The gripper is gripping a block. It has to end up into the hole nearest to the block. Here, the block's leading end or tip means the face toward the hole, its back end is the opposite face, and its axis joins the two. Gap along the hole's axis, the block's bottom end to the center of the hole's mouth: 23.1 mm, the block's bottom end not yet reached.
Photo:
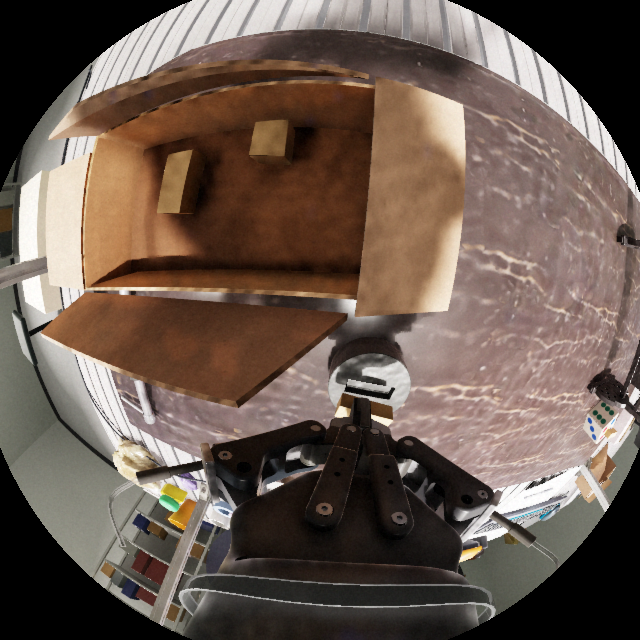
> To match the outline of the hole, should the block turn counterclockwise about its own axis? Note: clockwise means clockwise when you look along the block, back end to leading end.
Yes
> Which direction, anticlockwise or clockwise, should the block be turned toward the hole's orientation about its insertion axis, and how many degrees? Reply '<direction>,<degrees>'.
anticlockwise,3
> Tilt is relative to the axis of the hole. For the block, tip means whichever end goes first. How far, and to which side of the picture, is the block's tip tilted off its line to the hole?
6° to the right
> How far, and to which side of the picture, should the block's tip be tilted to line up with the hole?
6° to the left
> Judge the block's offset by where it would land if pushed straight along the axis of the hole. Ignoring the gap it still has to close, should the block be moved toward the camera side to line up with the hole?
No
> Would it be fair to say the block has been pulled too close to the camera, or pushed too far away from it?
pulled
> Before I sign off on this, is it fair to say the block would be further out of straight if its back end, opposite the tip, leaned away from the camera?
Yes
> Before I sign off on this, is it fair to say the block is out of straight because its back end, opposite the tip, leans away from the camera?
Yes
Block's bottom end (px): [365, 405]
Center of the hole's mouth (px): [369, 389]
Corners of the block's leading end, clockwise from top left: [342, 391], [392, 406], [385, 416], [337, 402]
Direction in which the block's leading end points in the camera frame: [0.21, -0.41, 0.89]
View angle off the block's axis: 44°
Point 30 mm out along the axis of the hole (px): [372, 412]
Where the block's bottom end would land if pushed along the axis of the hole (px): [363, 387]
